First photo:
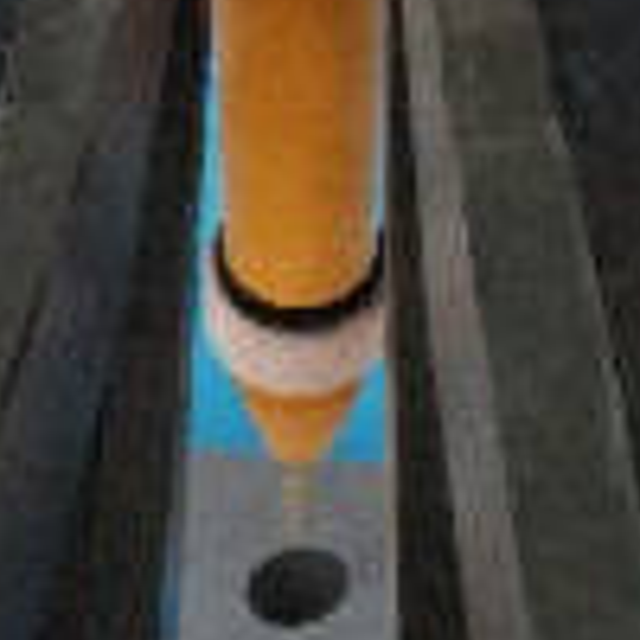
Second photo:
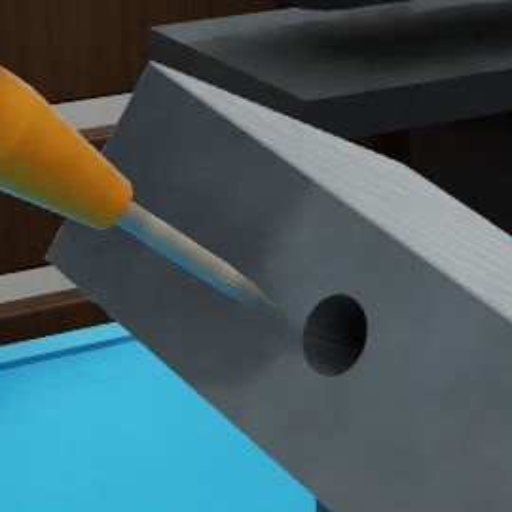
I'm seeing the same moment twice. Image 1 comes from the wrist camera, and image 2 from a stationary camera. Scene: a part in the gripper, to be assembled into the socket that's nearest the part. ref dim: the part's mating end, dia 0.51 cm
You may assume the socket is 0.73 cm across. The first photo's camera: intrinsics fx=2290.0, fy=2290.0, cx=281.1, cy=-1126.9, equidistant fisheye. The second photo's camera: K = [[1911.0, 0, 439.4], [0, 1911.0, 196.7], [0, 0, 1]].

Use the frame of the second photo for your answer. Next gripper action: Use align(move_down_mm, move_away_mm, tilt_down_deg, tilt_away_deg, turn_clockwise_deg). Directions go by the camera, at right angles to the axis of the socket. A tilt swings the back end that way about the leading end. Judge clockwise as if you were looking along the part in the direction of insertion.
align(0.7, -1.6, 14, -12, 0)
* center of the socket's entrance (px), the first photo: [297, 586]
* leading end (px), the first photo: [298, 539]
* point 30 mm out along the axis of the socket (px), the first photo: [192, 329]
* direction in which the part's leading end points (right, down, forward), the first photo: [0.00, 0.90, 0.43]
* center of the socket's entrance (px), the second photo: [334, 335]
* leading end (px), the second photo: [272, 309]
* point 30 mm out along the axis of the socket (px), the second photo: [83, 264]
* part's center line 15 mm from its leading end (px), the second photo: [142, 224]
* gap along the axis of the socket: 7 mm
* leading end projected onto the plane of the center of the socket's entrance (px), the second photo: [323, 323]
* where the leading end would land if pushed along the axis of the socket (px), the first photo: [319, 591]
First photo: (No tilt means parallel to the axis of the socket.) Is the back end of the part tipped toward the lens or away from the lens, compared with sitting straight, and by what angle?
Toward the lens, 17.0°
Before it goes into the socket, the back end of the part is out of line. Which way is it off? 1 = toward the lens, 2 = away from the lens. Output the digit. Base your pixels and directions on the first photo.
1
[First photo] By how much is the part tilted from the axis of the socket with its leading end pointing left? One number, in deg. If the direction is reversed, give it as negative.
7.6
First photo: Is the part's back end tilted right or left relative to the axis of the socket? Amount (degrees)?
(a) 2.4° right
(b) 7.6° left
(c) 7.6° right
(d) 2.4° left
c
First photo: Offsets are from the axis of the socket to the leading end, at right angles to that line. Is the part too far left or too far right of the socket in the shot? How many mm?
Right, 1 mm
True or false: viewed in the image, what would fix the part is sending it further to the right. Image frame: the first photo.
False
